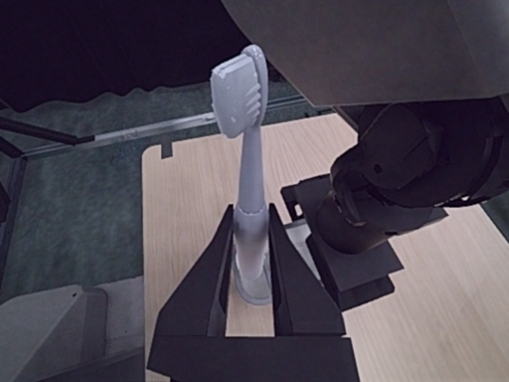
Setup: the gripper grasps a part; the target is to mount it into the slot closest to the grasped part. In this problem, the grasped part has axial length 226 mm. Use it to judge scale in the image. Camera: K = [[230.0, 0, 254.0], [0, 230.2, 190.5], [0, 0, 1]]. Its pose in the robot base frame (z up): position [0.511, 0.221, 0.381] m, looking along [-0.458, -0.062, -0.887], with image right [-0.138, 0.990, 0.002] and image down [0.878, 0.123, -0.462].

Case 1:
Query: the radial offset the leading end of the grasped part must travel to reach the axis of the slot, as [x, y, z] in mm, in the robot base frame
[-1.8, 0.0, 0.0]

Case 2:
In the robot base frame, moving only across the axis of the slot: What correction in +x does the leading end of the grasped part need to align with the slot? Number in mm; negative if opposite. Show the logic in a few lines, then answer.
Move right ≈ 0.2 mm, along [-0.14, 0.99, 0.00]
Move down in the image ≈ -1.8 mm, along [0.99, 0.14, 0.00]
x: 0.2 × -0.14 + -1.8 × 0.99 = -1.8 mm
Final answer: -1.8

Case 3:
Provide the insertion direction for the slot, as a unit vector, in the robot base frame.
[0.00, 0.00, -1.00]

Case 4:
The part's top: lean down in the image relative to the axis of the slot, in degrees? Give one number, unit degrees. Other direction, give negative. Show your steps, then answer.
Lower end at (250, 269)
50 mm back along its center line: (250, 255)
If it were straight, that would be at (250, 260)
The difference has a component of 5.2 px up in the image
At about 1.14 px/mm, that's 5.2 / 1.14 = 4.6 mm
Its top leans asin(4.6 / 50) = 5° that way, so its lower end points down in the image
Final answer: -5

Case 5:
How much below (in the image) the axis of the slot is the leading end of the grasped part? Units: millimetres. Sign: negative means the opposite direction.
1.8

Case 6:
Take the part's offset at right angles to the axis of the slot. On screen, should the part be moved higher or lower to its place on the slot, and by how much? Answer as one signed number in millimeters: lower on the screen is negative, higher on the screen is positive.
+1.8 mm

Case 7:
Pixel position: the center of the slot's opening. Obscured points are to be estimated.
(251, 269)

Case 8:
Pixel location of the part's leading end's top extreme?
(250, 258)

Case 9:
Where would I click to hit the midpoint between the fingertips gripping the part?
(251, 208)

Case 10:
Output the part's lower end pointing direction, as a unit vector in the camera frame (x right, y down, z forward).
[-0.02, 0.54, 0.84]

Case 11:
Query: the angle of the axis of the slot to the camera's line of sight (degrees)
9

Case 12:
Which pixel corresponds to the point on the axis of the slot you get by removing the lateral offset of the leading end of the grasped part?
(250, 267)

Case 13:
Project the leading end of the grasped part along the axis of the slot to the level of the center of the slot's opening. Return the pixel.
(250, 270)
